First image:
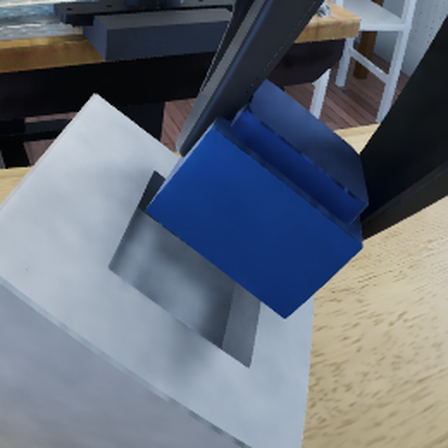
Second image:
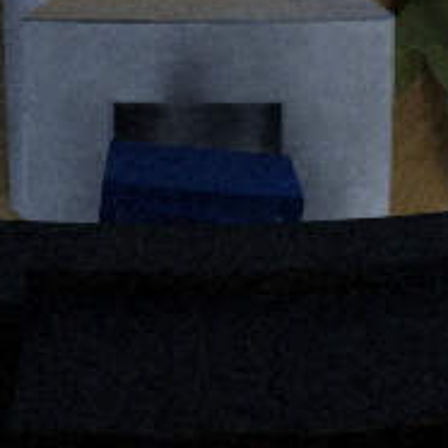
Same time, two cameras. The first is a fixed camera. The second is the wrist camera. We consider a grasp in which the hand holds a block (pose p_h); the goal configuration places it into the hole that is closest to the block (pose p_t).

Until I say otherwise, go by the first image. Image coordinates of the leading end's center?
(231,225)

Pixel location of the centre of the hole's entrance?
(199,262)

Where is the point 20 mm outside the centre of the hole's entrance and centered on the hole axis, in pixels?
(270,199)

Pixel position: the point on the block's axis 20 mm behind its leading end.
(298,150)

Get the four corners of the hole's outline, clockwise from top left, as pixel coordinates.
(154,169), (267,256), (249,369), (107,267)

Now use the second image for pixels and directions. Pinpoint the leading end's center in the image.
(190,226)

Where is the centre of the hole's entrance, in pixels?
(195,185)

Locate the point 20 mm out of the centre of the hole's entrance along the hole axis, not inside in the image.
(192,222)

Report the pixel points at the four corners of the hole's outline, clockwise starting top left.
(106,101), (285,101), (282,262), (109,261)

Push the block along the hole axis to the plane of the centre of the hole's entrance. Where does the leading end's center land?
(192,212)

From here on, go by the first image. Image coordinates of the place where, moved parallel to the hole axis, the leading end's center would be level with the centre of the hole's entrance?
(207,247)

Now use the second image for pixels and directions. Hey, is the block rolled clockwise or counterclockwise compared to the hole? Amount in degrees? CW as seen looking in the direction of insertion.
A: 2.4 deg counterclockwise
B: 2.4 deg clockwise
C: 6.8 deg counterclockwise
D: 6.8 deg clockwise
D

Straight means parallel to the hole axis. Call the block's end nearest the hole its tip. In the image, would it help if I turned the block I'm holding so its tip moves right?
Yes

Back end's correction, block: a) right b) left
b

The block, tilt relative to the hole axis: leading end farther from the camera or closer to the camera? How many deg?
Closer, 5.2 deg

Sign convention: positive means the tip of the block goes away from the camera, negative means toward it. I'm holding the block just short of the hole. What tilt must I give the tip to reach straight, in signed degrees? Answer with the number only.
5.2

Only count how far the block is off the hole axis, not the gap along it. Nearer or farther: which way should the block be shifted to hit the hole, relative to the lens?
Nearer

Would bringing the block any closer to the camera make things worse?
No

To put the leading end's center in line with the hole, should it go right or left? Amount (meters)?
Right, 0.0002 m
